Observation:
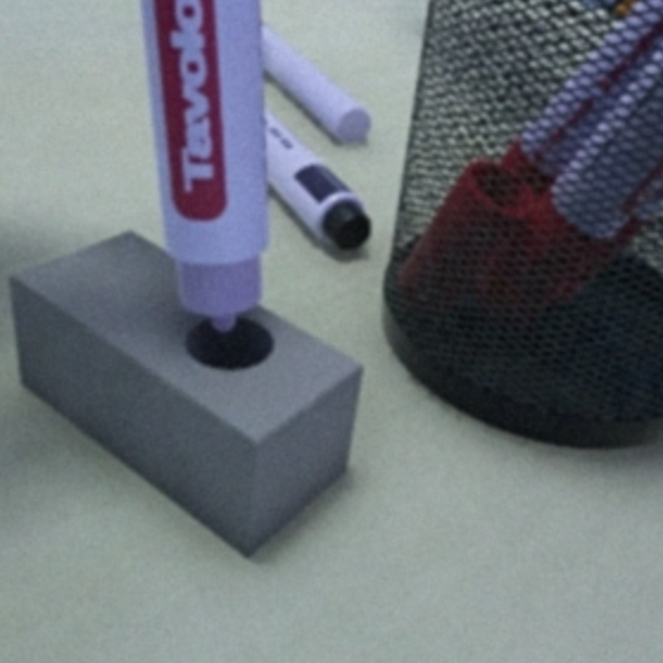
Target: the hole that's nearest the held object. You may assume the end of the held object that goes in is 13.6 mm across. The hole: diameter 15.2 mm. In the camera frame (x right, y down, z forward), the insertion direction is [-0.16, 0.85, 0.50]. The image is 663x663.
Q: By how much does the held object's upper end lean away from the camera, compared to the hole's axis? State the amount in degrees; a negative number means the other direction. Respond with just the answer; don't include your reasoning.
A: 7

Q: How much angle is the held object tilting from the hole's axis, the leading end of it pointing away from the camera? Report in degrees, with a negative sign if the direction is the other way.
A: -7

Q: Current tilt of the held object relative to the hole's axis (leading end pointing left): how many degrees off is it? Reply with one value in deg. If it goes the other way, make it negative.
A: -6

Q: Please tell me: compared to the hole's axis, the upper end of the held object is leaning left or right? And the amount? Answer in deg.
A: Left, 6 degrees

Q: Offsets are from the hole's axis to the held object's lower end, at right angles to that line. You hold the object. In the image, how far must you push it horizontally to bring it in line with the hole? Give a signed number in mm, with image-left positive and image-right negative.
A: -1.1 mm

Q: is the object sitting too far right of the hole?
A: no

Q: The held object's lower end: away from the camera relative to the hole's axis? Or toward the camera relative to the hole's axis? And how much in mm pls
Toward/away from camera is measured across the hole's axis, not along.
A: Away, 1.5 mm

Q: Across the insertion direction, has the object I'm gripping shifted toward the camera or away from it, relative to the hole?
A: It has shifted away from the camera.

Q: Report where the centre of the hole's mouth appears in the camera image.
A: x=230, y=342

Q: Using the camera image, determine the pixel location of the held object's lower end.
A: x=224, y=330

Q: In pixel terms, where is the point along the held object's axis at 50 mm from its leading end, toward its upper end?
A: x=203, y=36

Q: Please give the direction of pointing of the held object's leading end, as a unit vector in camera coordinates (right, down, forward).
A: [-0.04, 0.91, 0.41]

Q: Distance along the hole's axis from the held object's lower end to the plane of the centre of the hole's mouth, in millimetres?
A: 1.4 mm

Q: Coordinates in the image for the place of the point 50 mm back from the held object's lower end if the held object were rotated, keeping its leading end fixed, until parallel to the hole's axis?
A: x=238, y=48

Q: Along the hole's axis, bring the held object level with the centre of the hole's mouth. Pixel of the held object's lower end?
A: x=223, y=336

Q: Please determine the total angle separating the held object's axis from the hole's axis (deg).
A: 9 degrees
